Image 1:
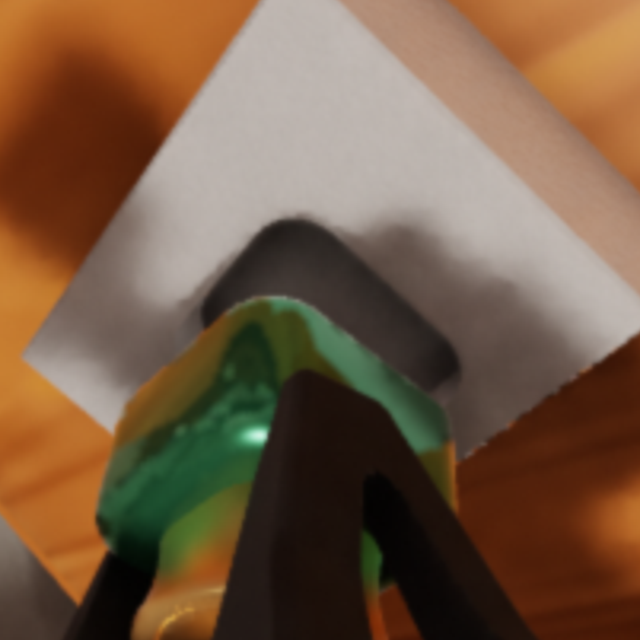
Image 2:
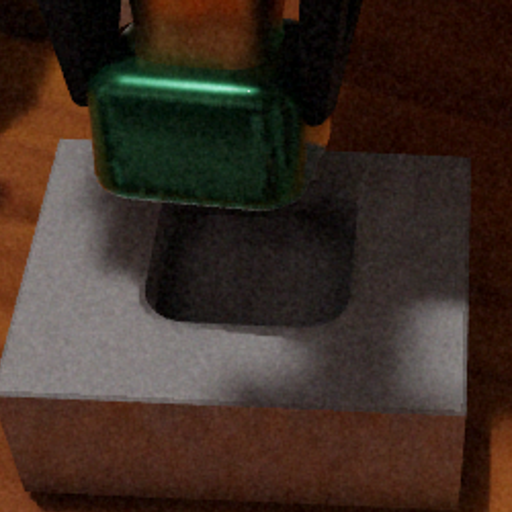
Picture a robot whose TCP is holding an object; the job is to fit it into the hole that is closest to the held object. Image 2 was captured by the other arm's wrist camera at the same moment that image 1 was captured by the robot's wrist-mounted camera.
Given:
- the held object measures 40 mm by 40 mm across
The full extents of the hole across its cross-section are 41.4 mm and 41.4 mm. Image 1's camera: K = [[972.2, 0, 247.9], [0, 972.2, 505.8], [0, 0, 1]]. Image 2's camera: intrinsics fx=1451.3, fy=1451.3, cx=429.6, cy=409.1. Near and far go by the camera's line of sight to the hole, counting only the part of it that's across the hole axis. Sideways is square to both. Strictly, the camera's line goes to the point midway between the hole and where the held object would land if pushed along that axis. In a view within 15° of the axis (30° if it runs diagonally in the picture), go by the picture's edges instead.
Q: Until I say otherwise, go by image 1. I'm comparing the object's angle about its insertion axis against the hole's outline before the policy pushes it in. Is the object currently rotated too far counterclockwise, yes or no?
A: No.
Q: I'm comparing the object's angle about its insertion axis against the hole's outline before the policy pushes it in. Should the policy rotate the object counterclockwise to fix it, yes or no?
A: Yes.
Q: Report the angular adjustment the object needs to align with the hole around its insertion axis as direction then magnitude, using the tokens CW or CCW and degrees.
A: CCW 6
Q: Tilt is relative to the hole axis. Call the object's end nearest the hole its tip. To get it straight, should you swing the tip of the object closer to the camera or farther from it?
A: farther
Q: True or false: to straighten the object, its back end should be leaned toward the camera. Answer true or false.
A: true
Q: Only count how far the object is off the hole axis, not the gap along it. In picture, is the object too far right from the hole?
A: Yes
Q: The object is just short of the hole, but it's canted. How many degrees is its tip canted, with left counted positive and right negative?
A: +18°
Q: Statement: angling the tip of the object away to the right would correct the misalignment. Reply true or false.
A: true
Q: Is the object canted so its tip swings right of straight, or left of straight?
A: Left
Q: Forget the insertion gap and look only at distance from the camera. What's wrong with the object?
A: Too close to the camera.
